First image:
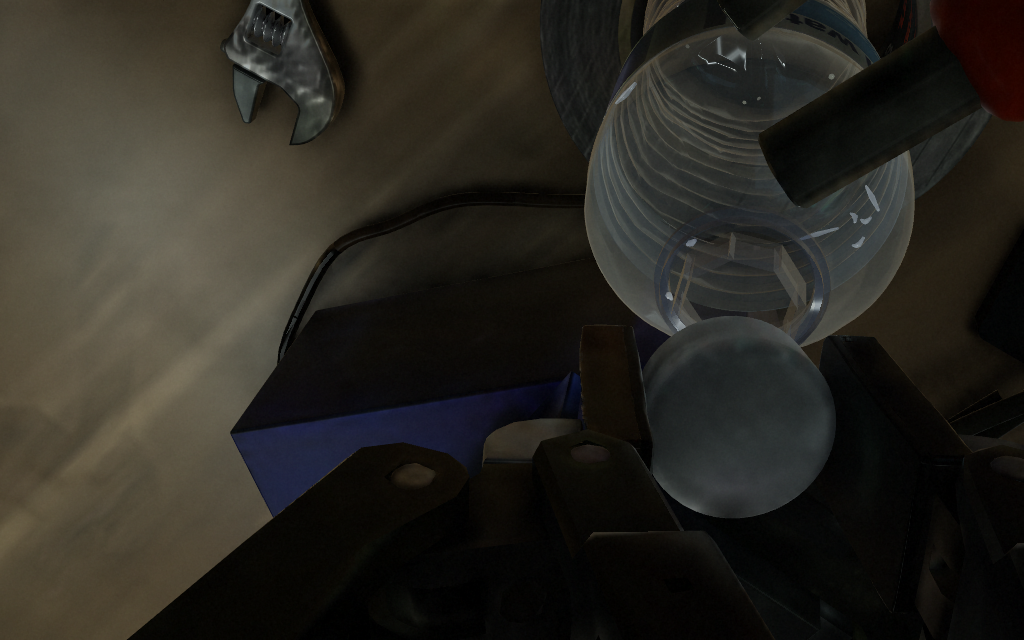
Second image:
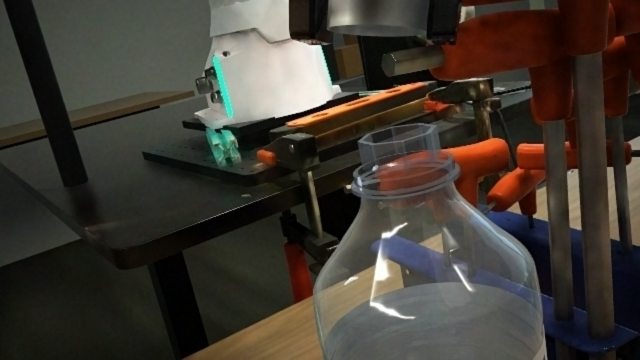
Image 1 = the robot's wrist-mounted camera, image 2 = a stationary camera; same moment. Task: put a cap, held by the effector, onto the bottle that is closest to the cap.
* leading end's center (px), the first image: [724, 403]
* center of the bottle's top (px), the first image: [736, 311]
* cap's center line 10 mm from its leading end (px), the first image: [738, 434]
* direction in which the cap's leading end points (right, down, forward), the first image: [-0.01, -0.35, 0.94]
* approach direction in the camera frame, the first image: [0.21, -0.50, 0.84]
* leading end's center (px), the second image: [376, 31]
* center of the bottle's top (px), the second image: [396, 133]
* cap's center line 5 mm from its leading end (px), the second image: [377, 11]
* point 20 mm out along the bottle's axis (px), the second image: [383, 60]
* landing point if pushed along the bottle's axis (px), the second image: [395, 133]
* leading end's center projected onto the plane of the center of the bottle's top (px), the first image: [734, 308]
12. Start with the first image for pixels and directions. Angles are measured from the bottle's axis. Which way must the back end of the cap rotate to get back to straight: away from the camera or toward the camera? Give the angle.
Away from the camera, 10.1°
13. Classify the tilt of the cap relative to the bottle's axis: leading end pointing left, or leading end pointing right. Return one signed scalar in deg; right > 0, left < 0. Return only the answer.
-12.3
